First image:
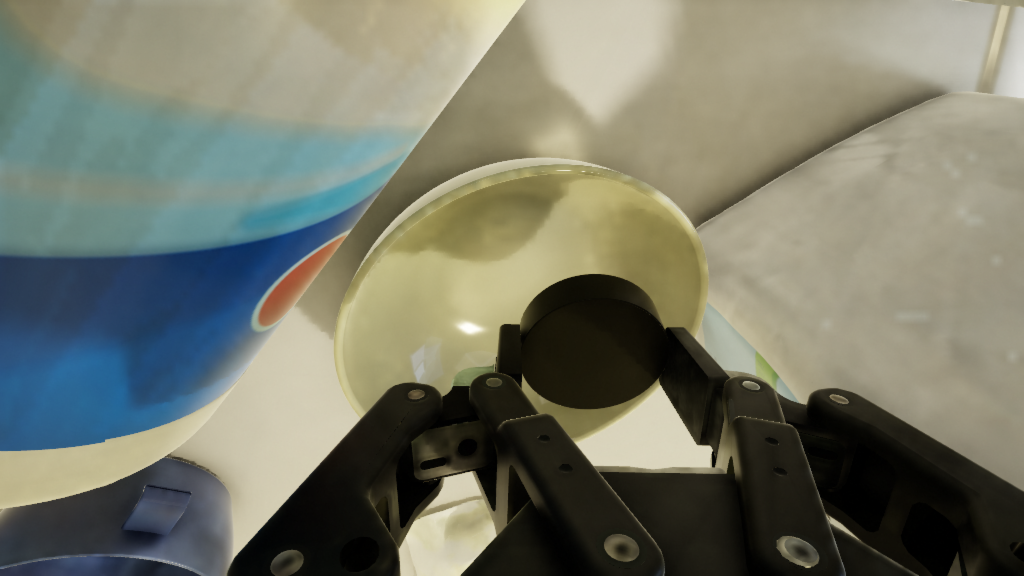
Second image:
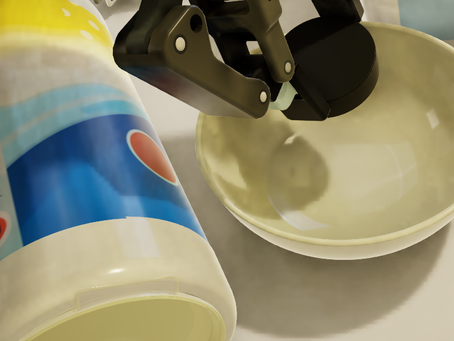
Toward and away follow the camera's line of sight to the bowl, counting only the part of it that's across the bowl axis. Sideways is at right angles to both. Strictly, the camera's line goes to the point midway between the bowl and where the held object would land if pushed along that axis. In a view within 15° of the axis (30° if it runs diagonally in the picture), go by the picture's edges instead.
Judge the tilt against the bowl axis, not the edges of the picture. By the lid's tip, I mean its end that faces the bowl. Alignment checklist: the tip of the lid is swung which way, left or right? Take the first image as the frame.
right
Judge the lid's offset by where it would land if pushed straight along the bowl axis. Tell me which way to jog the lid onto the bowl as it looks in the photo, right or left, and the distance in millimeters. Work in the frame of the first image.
Left, 20.3 millimeters
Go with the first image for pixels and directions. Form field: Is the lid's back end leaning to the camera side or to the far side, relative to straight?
The back end leans 7° to the camera side.
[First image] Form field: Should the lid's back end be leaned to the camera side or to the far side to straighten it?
The back end should be leaned 7° to the far side.
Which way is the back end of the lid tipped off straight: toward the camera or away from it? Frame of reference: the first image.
The back end is tipped toward the camera.
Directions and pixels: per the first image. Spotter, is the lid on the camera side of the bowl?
Yes
